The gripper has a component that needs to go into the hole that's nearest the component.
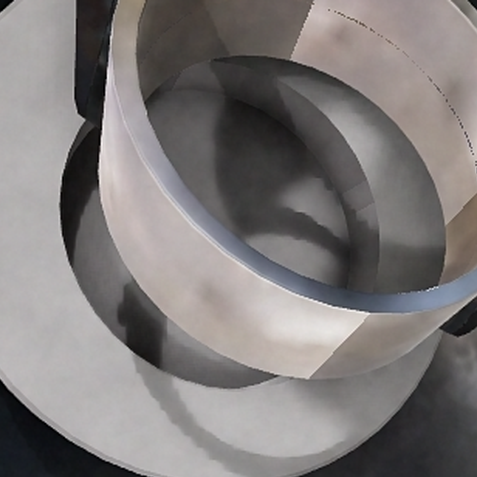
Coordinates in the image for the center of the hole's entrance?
[235, 229]
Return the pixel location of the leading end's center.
[297, 204]
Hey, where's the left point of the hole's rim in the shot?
[59, 211]
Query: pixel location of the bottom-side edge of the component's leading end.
[316, 380]
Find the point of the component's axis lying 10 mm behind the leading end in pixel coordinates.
[323, 156]
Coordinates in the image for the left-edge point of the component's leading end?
[98, 184]
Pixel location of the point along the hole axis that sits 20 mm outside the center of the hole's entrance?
[280, 197]
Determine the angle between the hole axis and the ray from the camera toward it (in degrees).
19
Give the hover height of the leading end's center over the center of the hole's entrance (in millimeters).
22
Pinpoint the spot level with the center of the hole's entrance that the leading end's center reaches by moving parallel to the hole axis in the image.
[246, 237]
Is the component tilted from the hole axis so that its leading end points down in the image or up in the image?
Down
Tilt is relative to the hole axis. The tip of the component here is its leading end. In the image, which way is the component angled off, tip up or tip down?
Tip down
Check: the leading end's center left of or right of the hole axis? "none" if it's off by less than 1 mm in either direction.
Right
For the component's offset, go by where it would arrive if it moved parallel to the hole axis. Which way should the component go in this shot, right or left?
It should go left.
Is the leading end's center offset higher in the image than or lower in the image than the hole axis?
Lower
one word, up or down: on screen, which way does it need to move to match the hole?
up
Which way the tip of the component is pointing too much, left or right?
It points too much to the right.
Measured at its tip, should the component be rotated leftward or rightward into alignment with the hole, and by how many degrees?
Leftward, 2°
